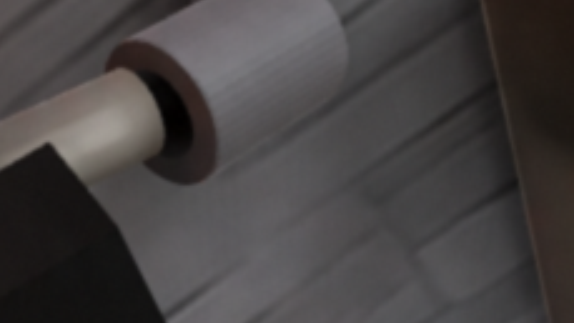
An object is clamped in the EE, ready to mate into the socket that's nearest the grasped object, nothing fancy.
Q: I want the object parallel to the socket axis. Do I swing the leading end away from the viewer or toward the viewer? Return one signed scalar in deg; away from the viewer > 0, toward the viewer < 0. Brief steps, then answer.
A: If it were straight, the object would be seen about 57° from end-on
It's seen about 67° from end-on
Its tail end leans 67 - 57 = 10° away from the viewer, so its leading end points toward the viewer
Answer: 10
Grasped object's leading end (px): (139,110)
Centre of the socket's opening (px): (157,114)
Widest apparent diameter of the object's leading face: 93 px
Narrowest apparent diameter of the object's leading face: 37 px
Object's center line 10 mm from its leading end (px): (88,134)
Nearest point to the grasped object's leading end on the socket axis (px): (149,119)
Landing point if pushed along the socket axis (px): (146,106)
